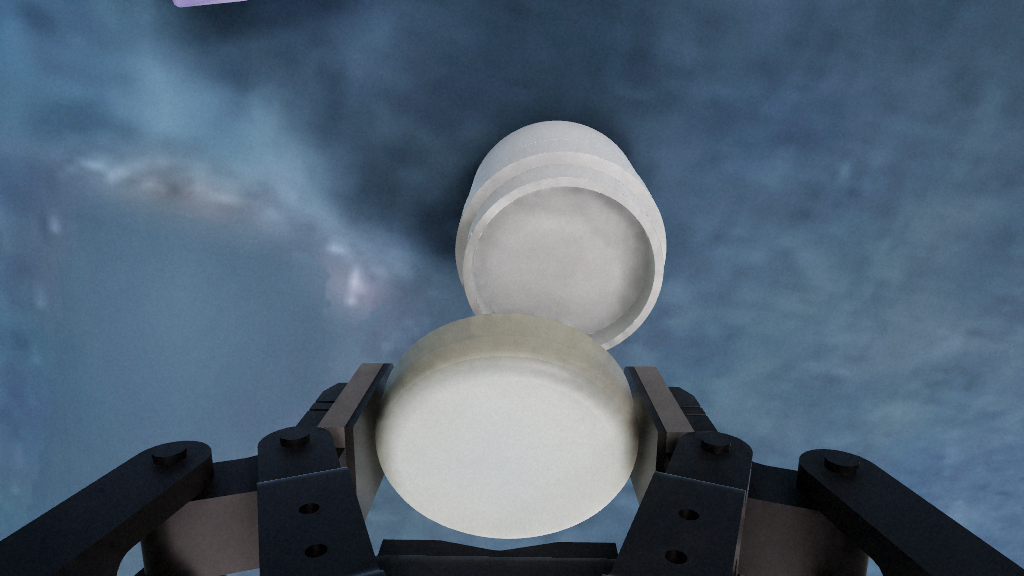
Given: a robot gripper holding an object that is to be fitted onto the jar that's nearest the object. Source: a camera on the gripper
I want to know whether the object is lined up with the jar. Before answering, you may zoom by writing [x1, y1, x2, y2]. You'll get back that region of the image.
[280, 16, 840, 576]
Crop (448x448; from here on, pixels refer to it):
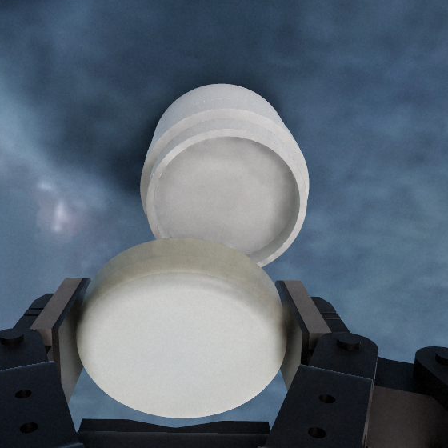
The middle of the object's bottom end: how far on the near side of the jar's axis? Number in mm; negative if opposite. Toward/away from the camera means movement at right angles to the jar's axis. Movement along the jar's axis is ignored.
-28.2
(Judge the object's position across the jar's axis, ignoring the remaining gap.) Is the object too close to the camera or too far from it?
Too far
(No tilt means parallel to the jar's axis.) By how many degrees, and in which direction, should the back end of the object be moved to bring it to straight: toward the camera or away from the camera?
6°, toward the camera
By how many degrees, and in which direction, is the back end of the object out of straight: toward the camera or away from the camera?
6°, away from the camera
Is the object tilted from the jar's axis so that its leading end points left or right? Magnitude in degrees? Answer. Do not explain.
0°
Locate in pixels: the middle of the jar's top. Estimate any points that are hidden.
(226, 207)
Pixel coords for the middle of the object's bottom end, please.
(182, 318)
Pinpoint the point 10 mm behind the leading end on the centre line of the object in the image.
(181, 345)
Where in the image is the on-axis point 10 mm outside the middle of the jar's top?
(228, 223)
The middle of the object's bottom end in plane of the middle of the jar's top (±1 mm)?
no
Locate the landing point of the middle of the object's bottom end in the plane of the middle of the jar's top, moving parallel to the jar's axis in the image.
(183, 294)
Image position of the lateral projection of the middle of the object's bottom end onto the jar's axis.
(228, 227)
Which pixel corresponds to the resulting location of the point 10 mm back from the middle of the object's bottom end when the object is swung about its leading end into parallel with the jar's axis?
(181, 342)
